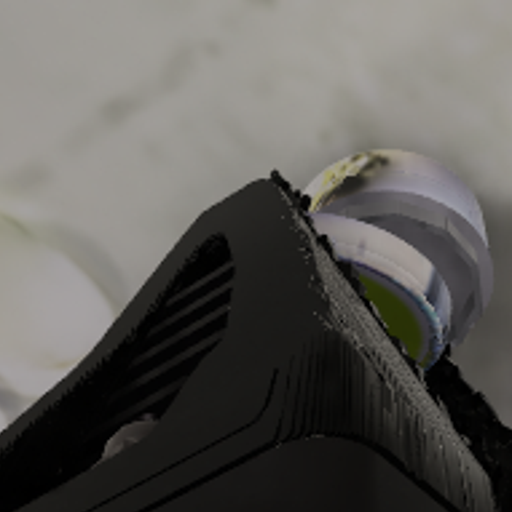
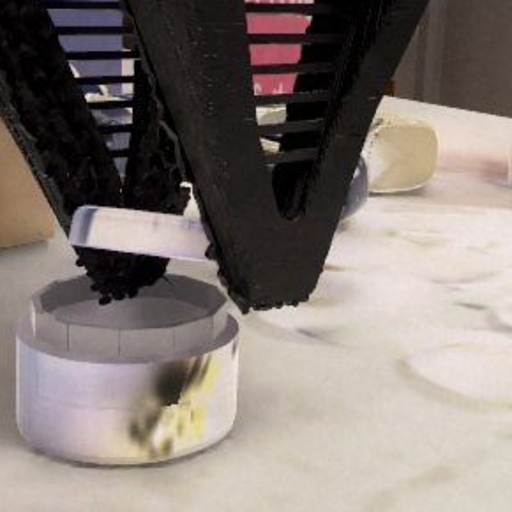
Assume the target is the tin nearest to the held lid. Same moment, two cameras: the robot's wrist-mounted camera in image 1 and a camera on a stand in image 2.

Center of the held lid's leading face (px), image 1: (327, 295)
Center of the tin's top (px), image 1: (387, 296)
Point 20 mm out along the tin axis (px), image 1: (386, 369)
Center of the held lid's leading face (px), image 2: (188, 260)
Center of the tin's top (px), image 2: (129, 297)
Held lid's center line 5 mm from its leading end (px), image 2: (192, 232)
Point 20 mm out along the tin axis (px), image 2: (131, 192)
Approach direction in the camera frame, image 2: [-0.06, 0.98, 0.21]
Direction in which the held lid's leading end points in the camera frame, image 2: [-0.13, 0.99, -0.08]
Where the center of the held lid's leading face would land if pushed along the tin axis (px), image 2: (187, 308)
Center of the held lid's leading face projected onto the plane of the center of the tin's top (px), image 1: (331, 265)

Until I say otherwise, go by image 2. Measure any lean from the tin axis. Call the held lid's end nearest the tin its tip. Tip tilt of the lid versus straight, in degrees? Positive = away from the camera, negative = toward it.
-16°

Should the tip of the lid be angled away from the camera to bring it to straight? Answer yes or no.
yes

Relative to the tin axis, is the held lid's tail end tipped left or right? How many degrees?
7° right

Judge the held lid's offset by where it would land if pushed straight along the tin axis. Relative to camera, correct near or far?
Far

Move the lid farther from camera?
Yes

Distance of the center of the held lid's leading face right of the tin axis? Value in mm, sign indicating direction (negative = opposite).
+10.4

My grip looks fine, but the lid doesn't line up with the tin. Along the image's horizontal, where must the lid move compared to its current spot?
To the left of it.

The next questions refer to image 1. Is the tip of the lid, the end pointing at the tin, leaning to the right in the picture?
Yes
